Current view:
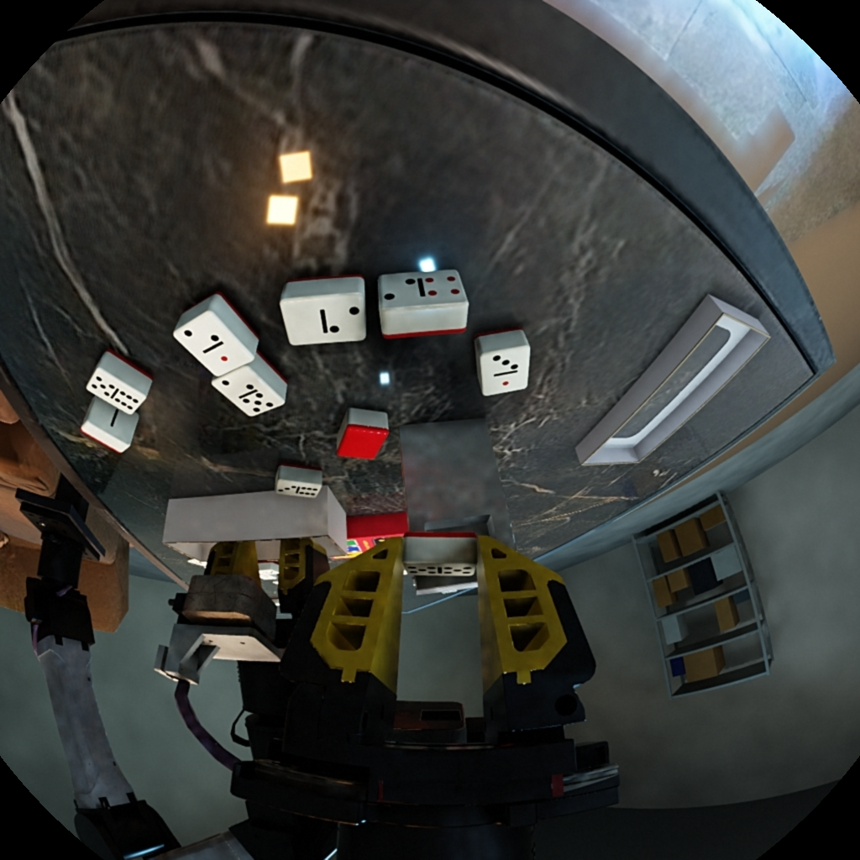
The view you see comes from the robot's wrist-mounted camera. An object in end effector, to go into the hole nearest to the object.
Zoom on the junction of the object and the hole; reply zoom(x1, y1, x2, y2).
zoom(330, 480, 530, 680)
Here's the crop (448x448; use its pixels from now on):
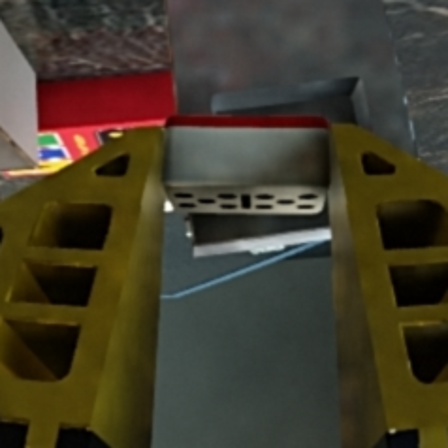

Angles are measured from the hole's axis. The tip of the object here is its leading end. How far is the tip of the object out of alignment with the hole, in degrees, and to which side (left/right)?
4.5 degrees, right

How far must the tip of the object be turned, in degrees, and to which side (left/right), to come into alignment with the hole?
4.5 degrees, left

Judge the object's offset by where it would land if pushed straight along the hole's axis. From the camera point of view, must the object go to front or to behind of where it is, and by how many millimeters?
To behind, 17.7 mm

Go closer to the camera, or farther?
Farther.

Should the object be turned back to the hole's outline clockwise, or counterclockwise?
counterclockwise

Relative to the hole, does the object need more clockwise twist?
No.

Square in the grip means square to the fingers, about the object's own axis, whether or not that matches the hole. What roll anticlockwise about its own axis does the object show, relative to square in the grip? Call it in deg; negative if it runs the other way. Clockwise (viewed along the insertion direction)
-0.9

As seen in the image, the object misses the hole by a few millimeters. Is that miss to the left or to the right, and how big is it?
To the left, 5.1 mm
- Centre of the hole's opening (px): (293, 123)
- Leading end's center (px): (247, 182)
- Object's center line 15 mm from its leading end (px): (246, 160)
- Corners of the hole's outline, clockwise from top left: (209, 94), (361, 75), (377, 152), (220, 173)
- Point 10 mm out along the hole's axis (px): (298, 109)
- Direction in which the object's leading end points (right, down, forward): [0.04, 0.58, 0.82]
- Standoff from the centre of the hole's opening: 10.3 mm
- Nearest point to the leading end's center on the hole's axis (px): (298, 109)
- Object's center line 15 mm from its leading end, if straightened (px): (252, 163)
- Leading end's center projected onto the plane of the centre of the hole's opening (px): (244, 193)
